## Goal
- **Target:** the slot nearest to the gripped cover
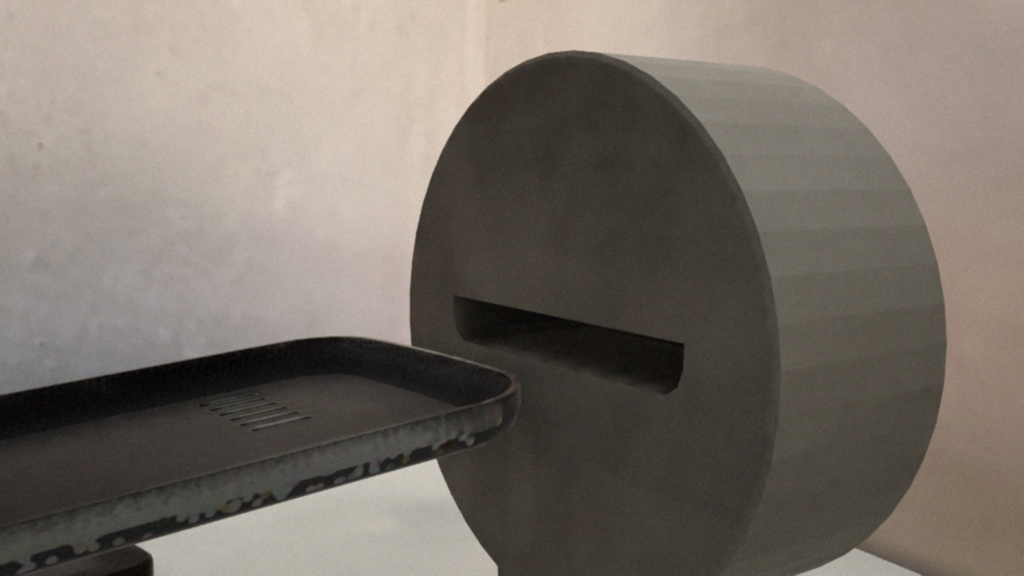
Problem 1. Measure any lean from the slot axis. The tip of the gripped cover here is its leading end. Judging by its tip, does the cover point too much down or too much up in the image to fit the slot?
up

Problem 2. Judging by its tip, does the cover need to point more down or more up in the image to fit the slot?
down

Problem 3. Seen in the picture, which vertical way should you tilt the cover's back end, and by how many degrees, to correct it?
Up, 5°

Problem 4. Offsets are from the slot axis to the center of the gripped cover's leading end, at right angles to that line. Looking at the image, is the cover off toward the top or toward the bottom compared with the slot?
It's off toward the bottom of the image.

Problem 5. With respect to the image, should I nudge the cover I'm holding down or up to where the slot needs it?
up

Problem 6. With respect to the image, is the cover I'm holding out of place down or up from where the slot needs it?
down
